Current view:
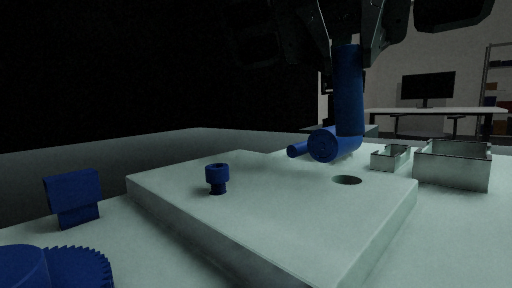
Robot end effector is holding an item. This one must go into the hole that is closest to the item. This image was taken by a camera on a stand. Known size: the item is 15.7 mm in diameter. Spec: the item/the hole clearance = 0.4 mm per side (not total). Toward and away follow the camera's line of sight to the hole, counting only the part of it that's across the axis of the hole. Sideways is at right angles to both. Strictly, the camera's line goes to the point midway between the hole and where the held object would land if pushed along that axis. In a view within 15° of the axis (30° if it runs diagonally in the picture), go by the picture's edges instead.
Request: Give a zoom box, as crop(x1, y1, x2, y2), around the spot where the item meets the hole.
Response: crop(210, 0, 450, 240)
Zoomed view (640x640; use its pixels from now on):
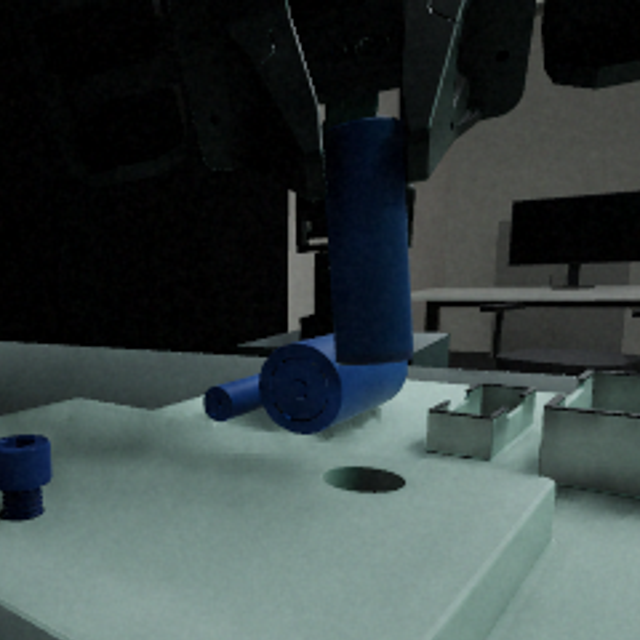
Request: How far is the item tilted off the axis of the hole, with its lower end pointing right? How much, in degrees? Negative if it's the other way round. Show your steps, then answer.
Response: Lower end at (374, 361)
30 mm back along its center line: (366, 220)
If it were straight, that would be at (378, 218)
The difference has a component of 12.7 px left
At about 5.15 px/mm, that's 12.7 / 5.15 = 2.5 mm
Its top leans asin(2.5 / 30) = 5° that way, so its lower end points right
Answer: 5
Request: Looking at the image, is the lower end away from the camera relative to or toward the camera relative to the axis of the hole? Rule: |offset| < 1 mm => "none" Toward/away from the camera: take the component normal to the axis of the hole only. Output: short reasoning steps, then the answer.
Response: Lower end at (374, 361), hole at (362, 478)
Gap along the axis ≈ 24.7 mm
Pushed straight in, it lands at (370, 471)
Its miss has a component of 8.0 px away from the camera
Scale that way ≈ 1.44 px/mm
Offset = 8.0 / 1.44 = 5.6 mm
Answer: away
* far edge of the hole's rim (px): (363, 466)
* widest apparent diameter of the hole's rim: 84 px
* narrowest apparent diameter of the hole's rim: 25 px
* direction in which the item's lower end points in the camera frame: [0.09, 0.99, 0.09]
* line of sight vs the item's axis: 85°
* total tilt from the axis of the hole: 6°
